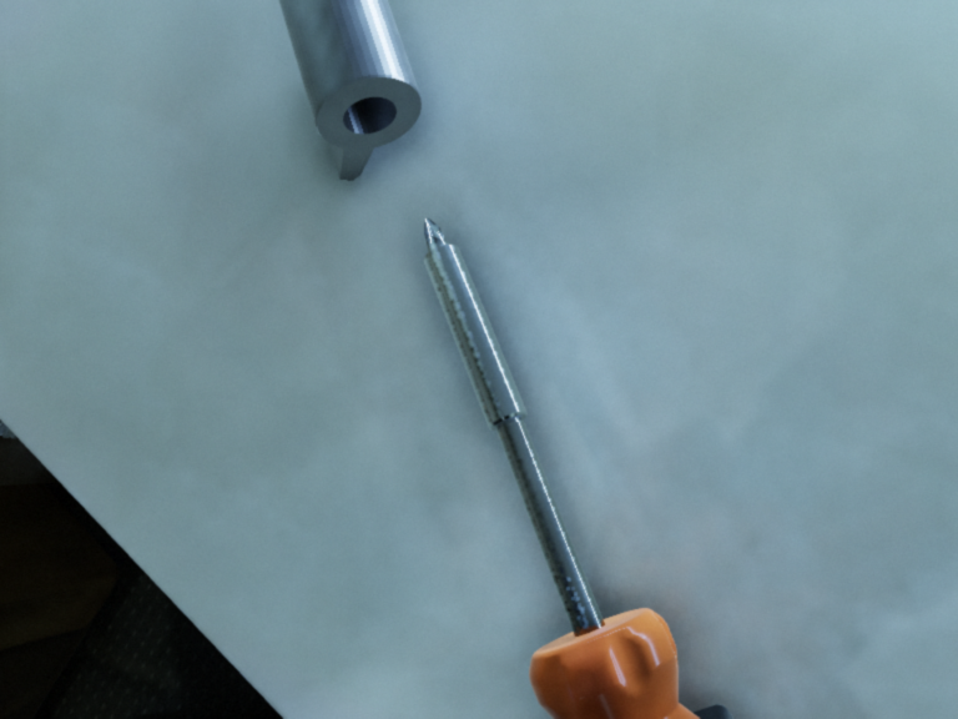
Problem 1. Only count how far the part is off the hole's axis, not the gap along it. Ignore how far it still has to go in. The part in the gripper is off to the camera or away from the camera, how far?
Away from the camera, 7.0 mm.

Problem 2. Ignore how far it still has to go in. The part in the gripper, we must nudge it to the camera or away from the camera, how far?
To the camera, 7.0 mm.

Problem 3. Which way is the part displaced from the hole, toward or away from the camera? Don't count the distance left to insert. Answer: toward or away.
away

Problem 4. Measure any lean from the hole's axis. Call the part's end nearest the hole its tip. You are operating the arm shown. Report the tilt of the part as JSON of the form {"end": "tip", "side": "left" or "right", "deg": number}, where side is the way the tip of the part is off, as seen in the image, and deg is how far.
{"end": "tip", "side": "left", "deg": 3}

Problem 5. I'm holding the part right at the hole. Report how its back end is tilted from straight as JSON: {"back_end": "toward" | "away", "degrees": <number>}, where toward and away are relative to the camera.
{"back_end": "toward", "degrees": 7}

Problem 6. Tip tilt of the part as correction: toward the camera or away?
As correction, the tip should be tilted 7° toward the camera.

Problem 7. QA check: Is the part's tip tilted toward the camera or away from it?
The tip is tilted 7° away from the camera.

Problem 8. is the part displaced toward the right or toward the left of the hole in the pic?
toward the right

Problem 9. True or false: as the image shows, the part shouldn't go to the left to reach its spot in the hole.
False

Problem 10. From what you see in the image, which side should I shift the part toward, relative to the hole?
The left
